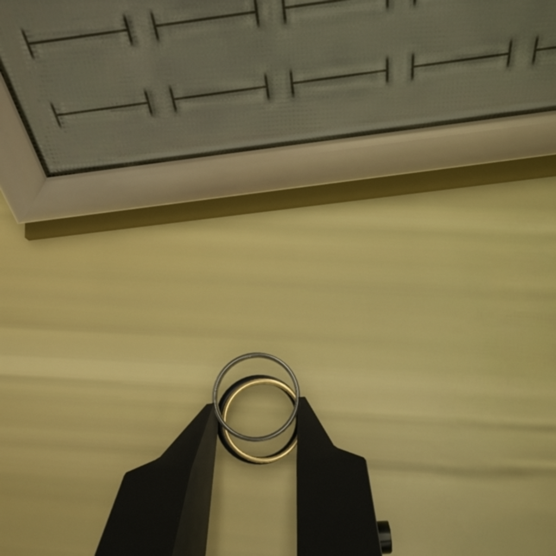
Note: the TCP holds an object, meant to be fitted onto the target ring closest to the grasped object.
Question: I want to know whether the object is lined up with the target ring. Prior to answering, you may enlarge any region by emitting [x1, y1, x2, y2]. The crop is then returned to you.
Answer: [170, 290, 370, 490]
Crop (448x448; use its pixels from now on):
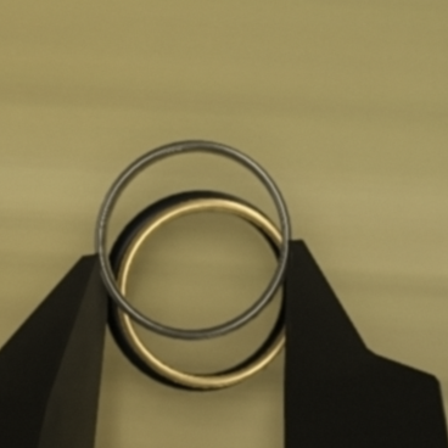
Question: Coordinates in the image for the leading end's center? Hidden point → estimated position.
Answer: (194, 240)
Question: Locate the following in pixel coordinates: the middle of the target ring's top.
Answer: (208, 290)
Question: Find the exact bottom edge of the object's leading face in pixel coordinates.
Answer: (193, 341)
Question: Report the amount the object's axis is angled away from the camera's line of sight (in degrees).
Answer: 9
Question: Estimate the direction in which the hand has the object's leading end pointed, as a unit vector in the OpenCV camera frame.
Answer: [0.07, 0.31, 0.95]
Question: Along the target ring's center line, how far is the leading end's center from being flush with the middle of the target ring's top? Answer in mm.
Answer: Can't tell exactly when looking along the axis: probably 10 to 27 mm. A look from the side would settle it.
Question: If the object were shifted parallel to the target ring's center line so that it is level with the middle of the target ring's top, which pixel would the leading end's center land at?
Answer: (204, 252)
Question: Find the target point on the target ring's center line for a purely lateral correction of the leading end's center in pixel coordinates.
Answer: (198, 282)
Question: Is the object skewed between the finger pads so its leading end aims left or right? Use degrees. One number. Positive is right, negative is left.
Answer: 0
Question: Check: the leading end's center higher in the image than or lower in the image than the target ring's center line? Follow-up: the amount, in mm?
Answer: 4.4 mm higher
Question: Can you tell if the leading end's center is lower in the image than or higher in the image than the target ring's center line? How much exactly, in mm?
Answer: 4.4 mm higher
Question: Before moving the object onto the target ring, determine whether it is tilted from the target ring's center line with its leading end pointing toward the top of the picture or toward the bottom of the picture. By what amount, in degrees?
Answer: 1° down
